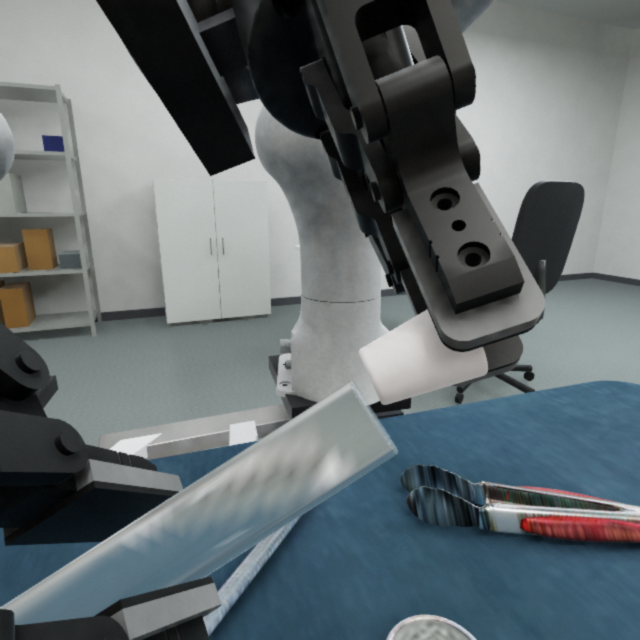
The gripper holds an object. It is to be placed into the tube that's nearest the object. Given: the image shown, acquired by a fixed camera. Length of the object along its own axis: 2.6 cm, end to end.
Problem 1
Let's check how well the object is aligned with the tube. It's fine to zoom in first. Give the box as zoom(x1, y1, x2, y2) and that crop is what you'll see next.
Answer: zoom(220, 230, 460, 470)
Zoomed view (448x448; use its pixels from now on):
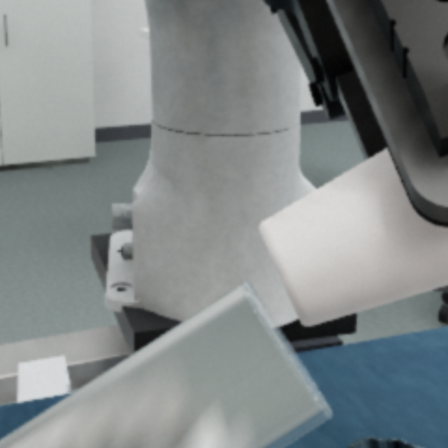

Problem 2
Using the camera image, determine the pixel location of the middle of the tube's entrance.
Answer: (289, 346)

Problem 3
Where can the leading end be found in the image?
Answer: (279, 276)

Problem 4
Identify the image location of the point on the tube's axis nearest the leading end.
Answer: (314, 330)

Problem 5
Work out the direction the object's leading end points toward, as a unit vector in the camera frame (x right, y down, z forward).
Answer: [-0.91, 0.41, 0.06]

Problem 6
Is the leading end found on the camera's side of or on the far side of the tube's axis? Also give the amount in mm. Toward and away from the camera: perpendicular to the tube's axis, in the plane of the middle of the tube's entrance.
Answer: Unclear from this view: probably between 18.0 mm to the camera's side and 6.0 mm to the far side. I'd look again from closer, or from another side.

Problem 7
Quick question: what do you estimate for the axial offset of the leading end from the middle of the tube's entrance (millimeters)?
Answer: 4.0

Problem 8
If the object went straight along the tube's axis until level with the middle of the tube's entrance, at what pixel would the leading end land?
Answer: (254, 292)

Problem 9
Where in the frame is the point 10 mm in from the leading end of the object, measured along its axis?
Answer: (348, 245)

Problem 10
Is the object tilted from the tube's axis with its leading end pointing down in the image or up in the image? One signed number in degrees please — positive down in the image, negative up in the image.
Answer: -9

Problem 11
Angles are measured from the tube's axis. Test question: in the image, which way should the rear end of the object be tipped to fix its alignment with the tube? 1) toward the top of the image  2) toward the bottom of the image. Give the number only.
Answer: 1

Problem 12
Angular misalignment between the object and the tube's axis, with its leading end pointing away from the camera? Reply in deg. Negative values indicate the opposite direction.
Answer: 1

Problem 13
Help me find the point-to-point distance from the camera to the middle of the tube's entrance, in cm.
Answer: 11.1 cm

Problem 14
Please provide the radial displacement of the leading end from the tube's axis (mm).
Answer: 8.9
